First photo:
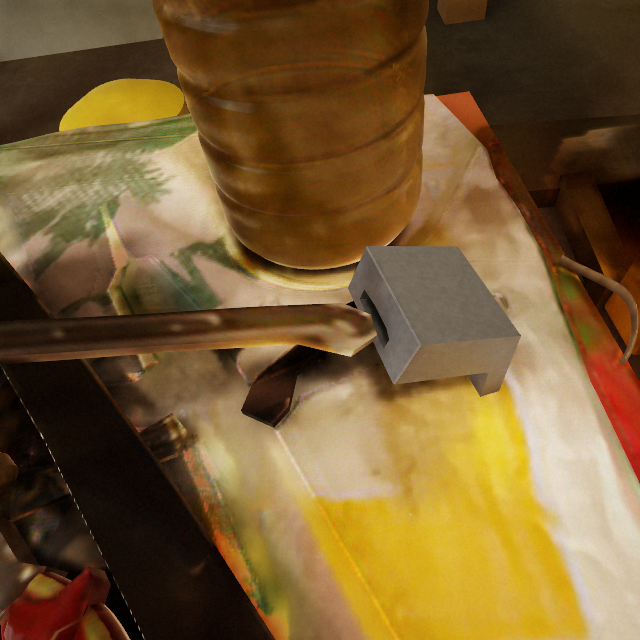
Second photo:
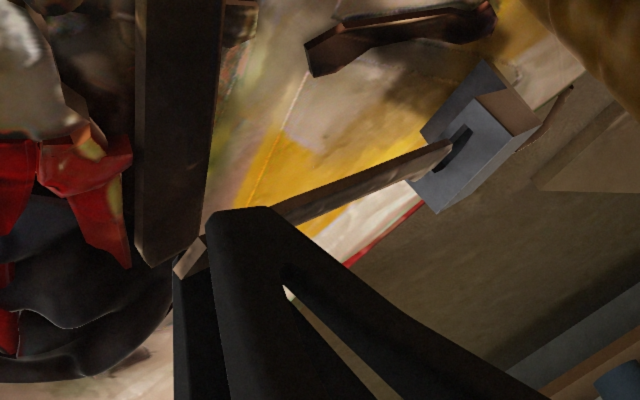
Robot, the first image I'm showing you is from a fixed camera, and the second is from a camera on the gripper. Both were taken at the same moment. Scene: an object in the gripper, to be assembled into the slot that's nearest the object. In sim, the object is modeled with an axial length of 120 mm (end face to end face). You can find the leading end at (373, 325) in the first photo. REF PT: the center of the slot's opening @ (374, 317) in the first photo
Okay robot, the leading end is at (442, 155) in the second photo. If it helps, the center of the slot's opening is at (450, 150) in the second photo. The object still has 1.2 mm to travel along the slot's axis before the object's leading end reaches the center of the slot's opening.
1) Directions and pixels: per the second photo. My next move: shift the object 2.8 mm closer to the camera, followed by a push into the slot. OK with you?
Yes. It's already straight, so go ahead.
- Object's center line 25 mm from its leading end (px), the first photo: (291, 332)
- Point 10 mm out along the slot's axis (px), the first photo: (343, 319)
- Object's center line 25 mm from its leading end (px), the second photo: (408, 169)
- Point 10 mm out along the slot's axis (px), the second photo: (438, 154)
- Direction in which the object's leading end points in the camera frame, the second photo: [0.53, -0.22, 0.82]
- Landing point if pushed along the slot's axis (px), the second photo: (443, 154)
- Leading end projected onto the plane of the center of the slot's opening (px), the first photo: (377, 325)
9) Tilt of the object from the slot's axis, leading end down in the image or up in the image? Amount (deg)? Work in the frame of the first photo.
0°
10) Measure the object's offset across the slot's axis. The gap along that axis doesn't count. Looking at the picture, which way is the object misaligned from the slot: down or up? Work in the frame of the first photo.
Down
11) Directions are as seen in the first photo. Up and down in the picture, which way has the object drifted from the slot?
Down
